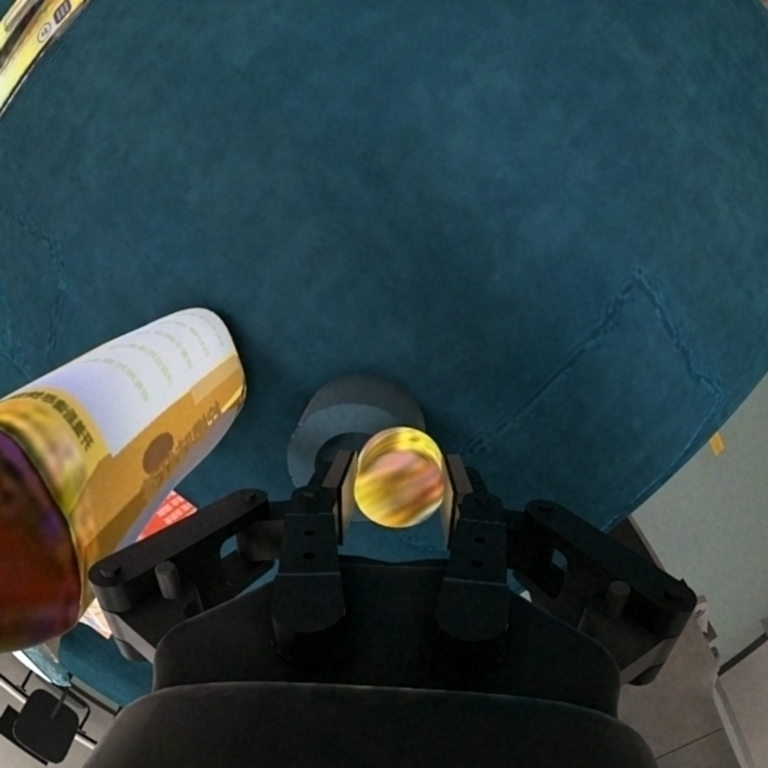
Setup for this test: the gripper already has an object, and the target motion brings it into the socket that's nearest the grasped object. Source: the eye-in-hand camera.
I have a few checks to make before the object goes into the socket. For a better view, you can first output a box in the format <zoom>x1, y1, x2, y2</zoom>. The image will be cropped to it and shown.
<zoom>220, 300, 540, 620</zoom>
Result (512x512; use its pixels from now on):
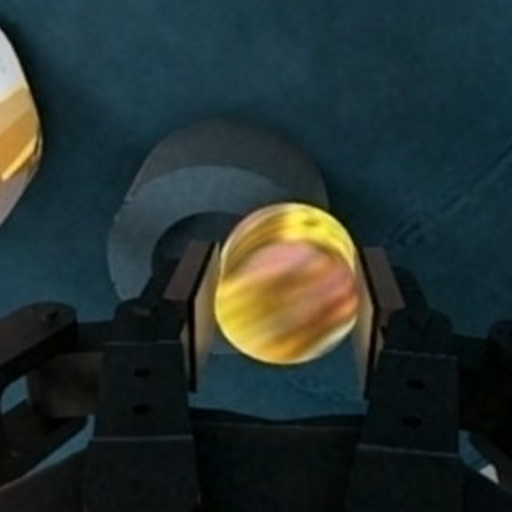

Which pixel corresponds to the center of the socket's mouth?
[217, 270]

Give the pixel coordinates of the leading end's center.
[287, 263]

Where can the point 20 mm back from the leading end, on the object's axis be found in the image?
[285, 304]

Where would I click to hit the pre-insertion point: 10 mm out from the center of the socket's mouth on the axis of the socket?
[213, 290]

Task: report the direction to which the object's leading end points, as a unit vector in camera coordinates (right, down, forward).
[0.07, -0.29, 0.96]

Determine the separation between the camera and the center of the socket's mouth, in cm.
18.3 cm

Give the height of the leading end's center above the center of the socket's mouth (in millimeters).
13.1 mm

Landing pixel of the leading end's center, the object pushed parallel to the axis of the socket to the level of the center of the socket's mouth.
[288, 237]

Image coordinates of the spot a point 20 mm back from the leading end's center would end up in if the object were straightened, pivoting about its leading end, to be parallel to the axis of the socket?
[285, 311]

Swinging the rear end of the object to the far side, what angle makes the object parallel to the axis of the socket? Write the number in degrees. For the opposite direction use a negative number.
5

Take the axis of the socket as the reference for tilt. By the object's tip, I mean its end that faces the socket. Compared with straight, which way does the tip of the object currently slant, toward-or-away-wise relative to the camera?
Away from the camera

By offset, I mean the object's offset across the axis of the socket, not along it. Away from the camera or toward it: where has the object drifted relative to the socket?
Toward it

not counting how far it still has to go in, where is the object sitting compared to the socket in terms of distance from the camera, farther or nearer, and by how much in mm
nearer, 14.2 mm

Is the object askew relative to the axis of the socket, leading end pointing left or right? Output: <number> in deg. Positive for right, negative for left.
1

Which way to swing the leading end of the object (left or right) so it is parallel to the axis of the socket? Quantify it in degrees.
Left, 1°
